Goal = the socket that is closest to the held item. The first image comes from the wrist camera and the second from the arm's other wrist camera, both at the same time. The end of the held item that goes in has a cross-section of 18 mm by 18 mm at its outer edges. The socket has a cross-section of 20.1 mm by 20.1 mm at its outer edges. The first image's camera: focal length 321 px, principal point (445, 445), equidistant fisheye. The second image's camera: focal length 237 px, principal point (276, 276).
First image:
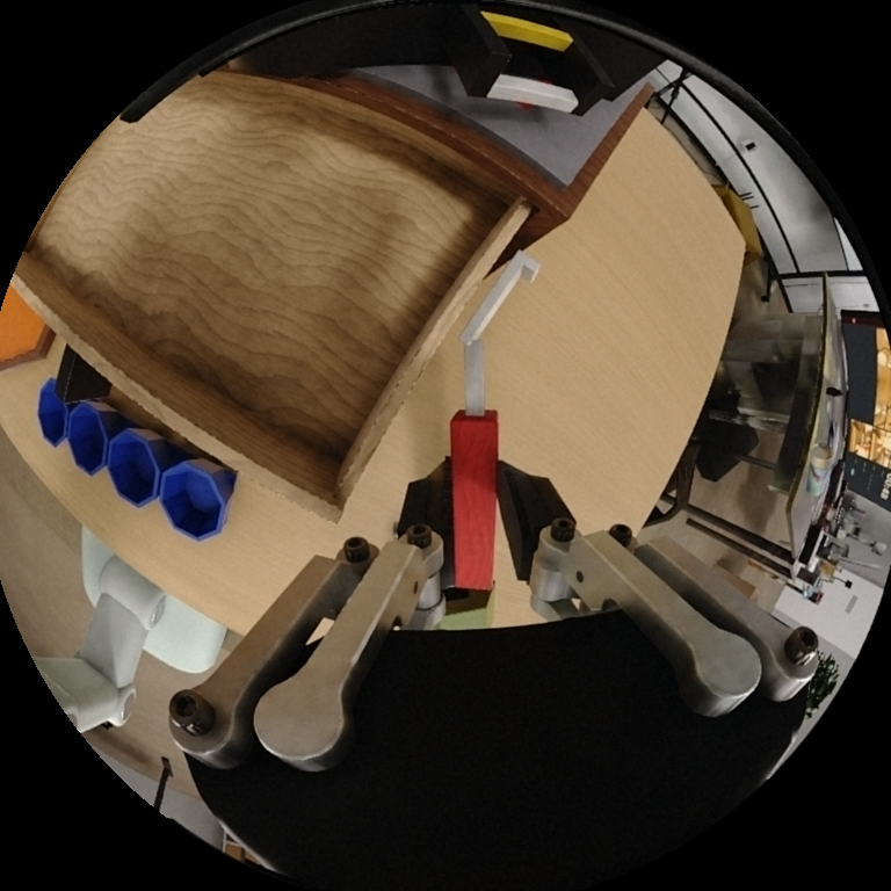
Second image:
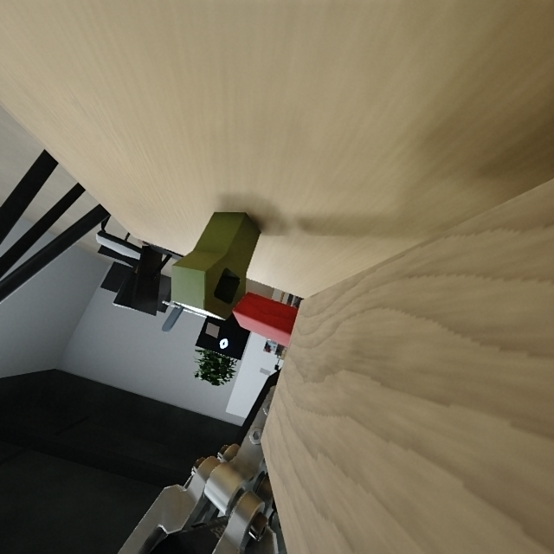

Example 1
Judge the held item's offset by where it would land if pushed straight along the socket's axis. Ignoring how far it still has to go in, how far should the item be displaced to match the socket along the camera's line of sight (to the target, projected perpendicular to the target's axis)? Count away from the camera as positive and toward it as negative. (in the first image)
+7.5 mm
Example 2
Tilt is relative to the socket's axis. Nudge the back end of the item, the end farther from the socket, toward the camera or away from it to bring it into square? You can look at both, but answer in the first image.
Away from it
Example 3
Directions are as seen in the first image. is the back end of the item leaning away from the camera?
no
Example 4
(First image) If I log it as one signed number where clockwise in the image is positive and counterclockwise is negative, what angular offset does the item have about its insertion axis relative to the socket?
22°
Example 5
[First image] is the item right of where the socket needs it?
yes
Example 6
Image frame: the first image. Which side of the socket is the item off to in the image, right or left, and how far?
Right, 10.9 mm
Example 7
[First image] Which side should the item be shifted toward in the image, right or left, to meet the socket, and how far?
Left, 10.9 mm
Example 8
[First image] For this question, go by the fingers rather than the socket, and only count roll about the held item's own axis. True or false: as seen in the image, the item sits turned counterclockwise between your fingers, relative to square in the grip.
False
